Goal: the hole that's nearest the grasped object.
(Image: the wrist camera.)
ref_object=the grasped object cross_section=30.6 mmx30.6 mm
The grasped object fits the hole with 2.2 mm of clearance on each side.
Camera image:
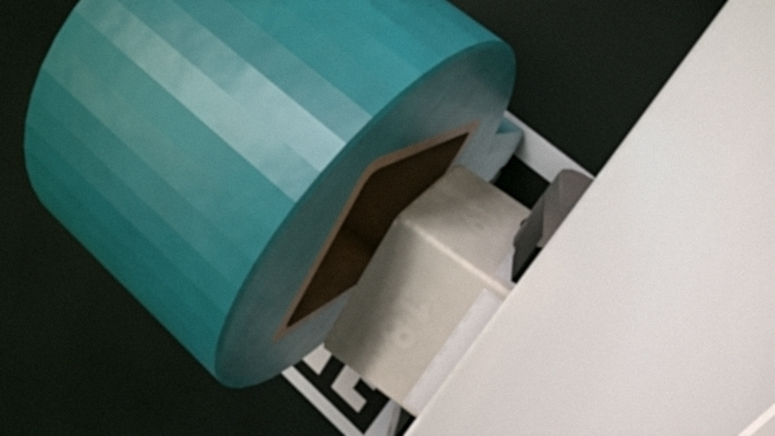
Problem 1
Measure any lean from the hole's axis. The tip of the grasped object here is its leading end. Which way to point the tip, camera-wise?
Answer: Away from the camera.
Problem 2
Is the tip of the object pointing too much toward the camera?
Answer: Yes
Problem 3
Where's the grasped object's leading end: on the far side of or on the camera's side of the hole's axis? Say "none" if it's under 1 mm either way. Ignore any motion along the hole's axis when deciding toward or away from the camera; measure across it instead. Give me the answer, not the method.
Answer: far side
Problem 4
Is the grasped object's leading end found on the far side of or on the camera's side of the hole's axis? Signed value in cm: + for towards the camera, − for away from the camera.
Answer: -0.28
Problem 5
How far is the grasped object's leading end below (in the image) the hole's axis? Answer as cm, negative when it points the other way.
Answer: 0.19
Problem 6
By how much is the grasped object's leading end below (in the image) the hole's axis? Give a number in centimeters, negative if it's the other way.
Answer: 0.19
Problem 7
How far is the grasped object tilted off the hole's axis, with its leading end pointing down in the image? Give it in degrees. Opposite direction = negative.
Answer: 5
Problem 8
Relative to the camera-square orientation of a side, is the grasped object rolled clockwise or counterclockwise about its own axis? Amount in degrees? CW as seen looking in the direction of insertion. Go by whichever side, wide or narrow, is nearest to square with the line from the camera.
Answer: counterclockwise, 32°
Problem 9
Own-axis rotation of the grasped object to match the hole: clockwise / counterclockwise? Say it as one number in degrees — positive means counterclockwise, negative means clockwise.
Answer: 1
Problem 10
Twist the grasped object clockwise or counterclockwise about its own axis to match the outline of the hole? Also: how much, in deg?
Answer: counterclockwise, 1°
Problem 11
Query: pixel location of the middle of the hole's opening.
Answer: (381, 226)
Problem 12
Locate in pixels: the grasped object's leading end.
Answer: (391, 249)
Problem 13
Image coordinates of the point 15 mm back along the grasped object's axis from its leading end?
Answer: (461, 299)
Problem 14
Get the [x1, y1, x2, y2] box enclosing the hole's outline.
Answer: [282, 129, 472, 331]
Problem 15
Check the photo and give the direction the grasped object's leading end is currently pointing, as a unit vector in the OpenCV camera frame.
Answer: [-0.81, -0.57, 0.15]
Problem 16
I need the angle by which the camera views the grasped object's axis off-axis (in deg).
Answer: 83°
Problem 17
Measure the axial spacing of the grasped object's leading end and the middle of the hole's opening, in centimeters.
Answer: 0.35 cm
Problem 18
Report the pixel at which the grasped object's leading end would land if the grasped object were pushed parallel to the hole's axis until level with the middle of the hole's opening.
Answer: (377, 237)
